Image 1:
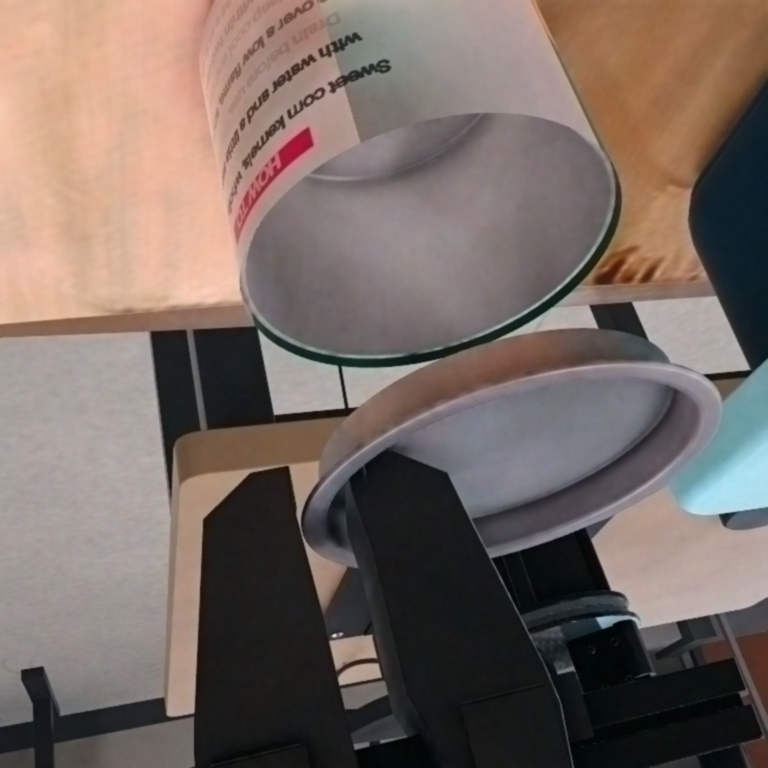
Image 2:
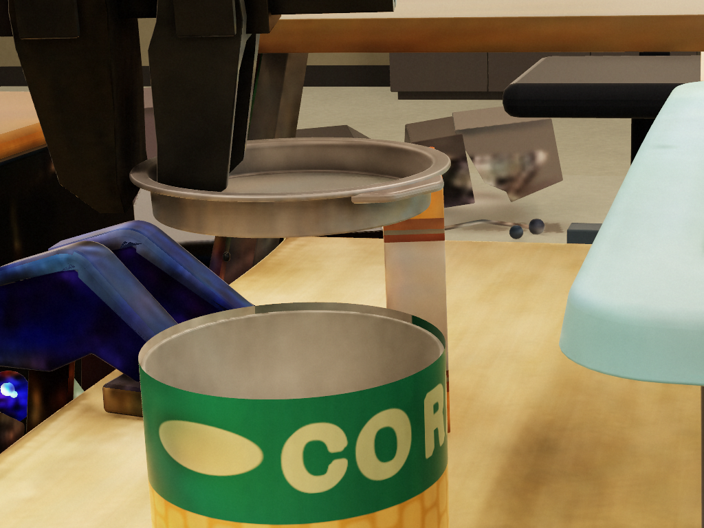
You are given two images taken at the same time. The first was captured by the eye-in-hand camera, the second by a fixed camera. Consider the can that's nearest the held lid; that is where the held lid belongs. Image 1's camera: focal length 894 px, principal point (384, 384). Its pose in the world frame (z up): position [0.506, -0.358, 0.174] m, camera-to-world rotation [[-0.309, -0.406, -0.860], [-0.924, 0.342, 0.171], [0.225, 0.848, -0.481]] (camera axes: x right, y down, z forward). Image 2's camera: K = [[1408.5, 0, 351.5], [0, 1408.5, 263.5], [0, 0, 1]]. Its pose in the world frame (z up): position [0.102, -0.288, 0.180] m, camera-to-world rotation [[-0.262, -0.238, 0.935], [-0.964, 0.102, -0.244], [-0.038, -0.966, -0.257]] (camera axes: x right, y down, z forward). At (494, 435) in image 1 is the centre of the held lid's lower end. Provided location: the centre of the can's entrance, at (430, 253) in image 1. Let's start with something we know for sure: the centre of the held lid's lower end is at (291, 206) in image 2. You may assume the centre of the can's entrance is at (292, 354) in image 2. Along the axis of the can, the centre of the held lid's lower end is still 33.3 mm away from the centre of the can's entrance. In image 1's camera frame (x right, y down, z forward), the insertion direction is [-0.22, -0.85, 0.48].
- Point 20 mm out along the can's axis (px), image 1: (462, 351)
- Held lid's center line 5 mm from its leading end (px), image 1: (503, 463)
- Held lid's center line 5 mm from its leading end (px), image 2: (290, 182)
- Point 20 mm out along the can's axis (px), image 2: (288, 263)
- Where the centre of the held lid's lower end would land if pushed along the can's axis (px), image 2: (299, 360)
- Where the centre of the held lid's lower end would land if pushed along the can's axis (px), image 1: (439, 267)

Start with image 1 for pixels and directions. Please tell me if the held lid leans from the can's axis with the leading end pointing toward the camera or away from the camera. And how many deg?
1 degree away

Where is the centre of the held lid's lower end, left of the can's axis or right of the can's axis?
Right

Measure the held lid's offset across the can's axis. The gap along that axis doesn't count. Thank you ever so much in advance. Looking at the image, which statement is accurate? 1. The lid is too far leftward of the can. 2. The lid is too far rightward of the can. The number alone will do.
2

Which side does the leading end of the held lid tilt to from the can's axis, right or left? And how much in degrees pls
1 degree left

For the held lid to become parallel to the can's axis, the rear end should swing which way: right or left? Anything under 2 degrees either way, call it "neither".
neither

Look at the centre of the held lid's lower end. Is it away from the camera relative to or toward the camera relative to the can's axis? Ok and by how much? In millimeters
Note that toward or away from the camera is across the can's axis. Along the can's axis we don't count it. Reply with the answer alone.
4.9 mm away

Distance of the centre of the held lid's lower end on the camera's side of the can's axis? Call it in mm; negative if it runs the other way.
-4.9

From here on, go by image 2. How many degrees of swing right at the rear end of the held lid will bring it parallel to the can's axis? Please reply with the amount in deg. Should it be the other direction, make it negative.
0
